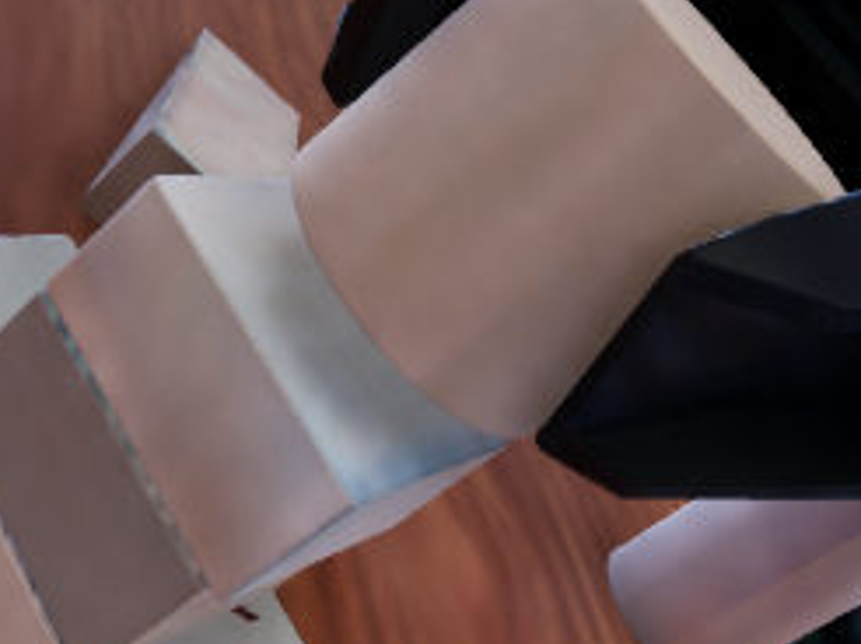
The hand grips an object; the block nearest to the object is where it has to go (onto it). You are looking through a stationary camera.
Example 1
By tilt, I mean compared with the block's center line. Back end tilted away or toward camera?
away
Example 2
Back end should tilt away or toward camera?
toward
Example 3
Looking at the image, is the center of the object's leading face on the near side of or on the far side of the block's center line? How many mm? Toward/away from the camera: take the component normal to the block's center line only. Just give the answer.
near side, 1 mm
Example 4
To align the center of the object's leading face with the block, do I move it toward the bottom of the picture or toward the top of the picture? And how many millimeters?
up, 2 mm
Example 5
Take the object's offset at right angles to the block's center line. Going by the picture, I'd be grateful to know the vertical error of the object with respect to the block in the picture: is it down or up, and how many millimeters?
Down, 2 mm
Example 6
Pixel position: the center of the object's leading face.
(416, 285)
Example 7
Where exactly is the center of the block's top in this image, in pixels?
(343, 315)
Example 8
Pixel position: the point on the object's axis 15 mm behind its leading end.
(557, 173)
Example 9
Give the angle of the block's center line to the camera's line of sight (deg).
64°
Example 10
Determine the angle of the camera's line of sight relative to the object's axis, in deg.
70°
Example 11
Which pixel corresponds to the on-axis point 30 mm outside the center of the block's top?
(617, 88)
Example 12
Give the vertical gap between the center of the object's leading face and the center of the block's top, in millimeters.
7 mm
